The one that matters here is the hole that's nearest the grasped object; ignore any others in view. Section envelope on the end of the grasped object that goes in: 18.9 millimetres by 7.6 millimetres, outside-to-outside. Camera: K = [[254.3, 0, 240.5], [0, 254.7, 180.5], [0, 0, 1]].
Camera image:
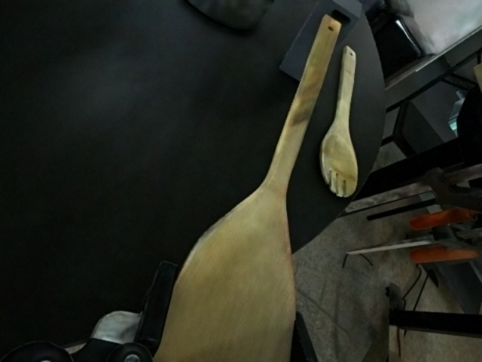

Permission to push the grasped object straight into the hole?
Not yet. Tilt the grasped object's tail end 4° toward the camera, pivoting on its leading end. Shift the grasped object 6.6 mm right and 2.8 mm away from the camera. Then guide it straight in.
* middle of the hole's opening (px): [340, 18]
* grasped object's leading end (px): [331, 21]
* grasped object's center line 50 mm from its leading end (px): [322, 50]
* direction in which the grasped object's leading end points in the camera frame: [0.34, -0.79, 0.50]
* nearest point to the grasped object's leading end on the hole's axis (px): [338, 25]
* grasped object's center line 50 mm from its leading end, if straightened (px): [324, 46]
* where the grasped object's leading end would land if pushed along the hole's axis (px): [334, 14]
